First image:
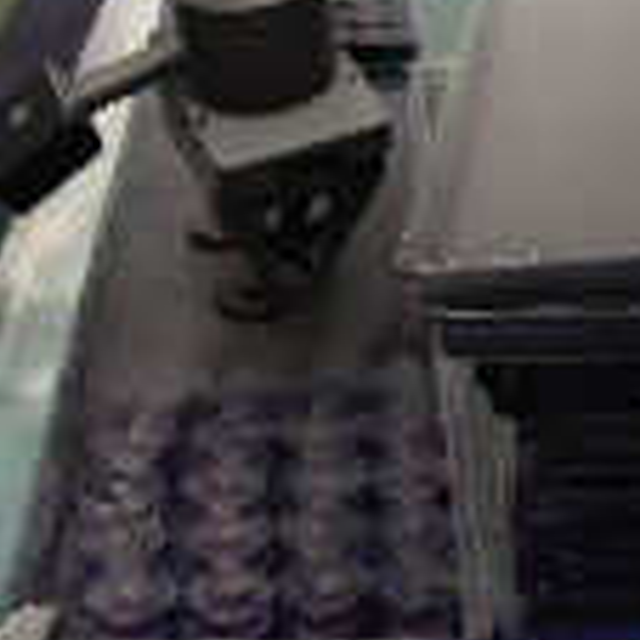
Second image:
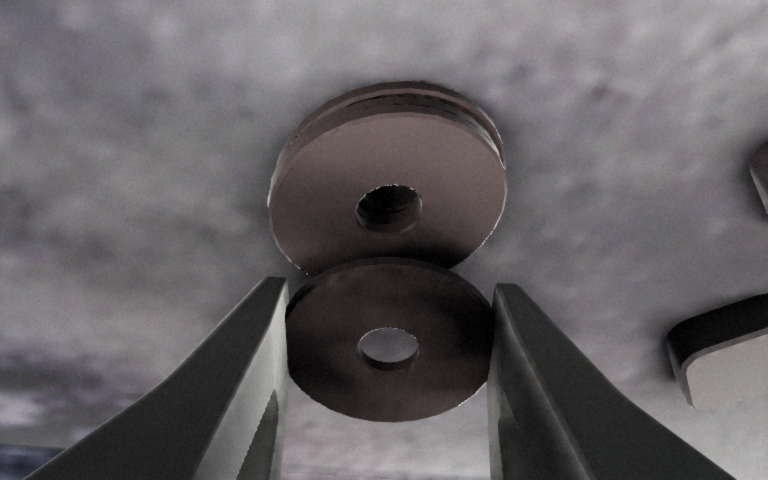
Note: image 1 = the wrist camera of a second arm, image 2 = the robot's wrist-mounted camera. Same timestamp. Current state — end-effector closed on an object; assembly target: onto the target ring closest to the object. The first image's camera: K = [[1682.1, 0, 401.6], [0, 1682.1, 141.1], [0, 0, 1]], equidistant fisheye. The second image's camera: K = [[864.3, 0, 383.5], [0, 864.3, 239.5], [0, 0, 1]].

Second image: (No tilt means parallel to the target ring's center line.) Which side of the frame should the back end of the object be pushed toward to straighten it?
Right
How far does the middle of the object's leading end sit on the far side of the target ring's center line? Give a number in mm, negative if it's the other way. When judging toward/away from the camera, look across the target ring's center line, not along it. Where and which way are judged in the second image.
19.0
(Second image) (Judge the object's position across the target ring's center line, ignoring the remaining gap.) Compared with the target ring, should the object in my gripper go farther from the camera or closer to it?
It should go closer to the camera.
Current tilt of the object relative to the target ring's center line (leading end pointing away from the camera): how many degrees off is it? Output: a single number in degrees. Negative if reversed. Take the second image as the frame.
9
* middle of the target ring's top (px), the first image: (250, 293)
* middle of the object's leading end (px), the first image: (295, 275)
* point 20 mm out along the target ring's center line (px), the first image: (248, 249)
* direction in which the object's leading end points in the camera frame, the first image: [0.05, 0.81, 0.59]
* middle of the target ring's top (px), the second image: (389, 211)
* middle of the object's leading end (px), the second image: (389, 339)
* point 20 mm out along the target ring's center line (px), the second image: (418, 341)
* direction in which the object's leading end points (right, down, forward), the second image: [0.02, -0.62, 0.79]
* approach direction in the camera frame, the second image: [-0.15, -0.71, 0.69]
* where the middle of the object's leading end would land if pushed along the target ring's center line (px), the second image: (384, 313)
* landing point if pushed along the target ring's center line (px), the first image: (295, 285)
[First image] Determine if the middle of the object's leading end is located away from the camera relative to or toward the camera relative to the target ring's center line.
away
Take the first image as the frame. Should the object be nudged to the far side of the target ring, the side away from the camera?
No
